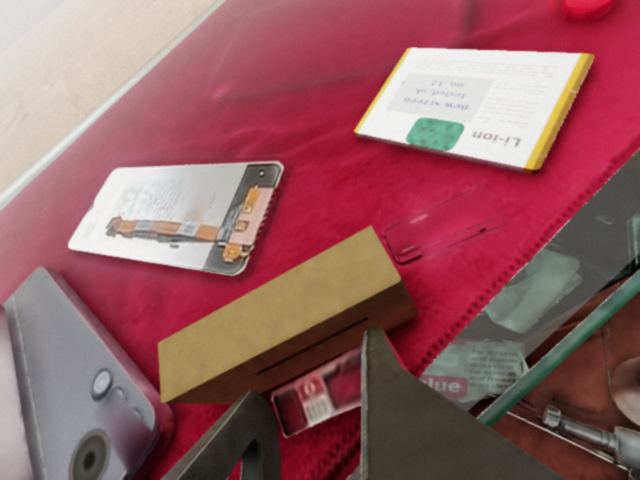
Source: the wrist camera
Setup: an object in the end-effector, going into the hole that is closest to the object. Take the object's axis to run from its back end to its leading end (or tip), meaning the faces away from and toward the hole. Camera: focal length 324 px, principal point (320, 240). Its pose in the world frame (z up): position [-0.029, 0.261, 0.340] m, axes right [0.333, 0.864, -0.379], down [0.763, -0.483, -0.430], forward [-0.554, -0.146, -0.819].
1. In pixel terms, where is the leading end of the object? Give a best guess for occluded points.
(317, 366)
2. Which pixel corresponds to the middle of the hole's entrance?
(310, 347)
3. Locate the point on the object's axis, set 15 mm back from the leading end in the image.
(337, 413)
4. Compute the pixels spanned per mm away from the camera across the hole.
0.9
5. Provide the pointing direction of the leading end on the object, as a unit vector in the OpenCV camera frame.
[-0.40, -0.83, 0.39]
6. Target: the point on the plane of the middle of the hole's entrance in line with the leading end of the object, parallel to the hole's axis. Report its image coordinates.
(311, 346)
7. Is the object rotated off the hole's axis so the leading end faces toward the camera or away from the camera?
toward
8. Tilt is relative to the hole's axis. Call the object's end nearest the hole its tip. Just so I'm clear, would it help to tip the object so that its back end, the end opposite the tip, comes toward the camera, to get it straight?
Yes
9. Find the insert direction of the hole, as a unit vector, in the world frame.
[-1.00, 0.00, 0.00]
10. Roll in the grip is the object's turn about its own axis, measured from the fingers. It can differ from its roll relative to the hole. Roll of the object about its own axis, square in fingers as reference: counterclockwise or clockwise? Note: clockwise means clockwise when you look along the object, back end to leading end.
counterclockwise
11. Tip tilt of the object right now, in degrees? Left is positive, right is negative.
+4°
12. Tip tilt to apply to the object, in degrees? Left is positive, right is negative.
-4°
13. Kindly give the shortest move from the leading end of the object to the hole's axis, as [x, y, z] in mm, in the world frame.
[0.0, -0.4, 0.3]
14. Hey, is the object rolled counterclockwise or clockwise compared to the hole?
counterclockwise
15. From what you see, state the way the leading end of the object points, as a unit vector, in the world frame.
[-0.98, 0.00, 0.19]
